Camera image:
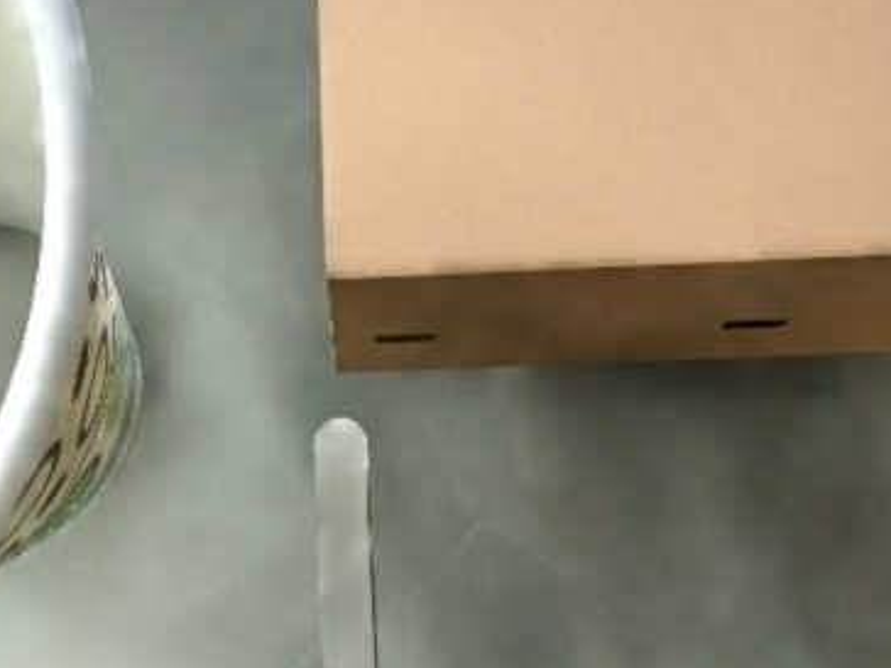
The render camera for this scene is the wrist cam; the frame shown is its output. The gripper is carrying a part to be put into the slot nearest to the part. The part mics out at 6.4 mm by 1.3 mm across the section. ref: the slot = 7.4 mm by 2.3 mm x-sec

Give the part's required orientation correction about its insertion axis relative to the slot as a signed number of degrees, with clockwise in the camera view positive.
16°
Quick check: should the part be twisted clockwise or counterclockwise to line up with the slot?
clockwise
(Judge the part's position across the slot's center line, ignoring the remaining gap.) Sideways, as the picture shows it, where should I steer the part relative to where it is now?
Further right
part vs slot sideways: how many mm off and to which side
8 mm, left
